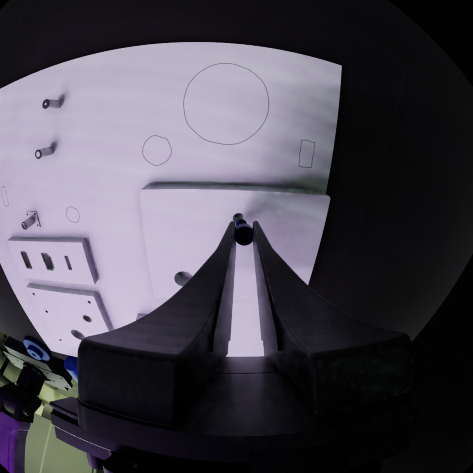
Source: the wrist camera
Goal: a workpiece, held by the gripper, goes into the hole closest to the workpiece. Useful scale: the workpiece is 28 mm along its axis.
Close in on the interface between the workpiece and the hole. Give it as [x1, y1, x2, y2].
[180, 170, 280, 270]
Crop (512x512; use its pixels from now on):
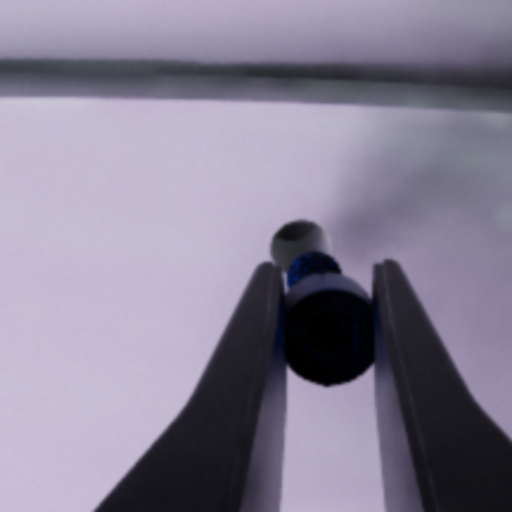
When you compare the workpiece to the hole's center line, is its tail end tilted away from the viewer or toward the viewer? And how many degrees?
10° toward
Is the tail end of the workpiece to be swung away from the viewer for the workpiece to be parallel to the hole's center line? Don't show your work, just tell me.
yes
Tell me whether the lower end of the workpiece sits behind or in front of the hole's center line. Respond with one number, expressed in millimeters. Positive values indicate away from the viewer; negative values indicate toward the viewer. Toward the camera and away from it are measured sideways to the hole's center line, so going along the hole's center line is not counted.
0.3
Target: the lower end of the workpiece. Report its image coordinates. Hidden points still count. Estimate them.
[313, 277]
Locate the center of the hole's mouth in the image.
[300, 248]
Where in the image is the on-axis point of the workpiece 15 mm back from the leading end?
[322, 307]
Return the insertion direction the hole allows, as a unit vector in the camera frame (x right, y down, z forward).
[-0.10, -0.46, 0.88]
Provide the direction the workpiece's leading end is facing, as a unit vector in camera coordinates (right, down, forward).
[-0.05, -0.31, 0.95]
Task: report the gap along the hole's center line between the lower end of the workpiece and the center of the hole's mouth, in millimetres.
10.3
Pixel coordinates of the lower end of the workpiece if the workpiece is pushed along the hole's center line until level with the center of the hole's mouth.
[305, 249]
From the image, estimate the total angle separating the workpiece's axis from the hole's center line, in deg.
10
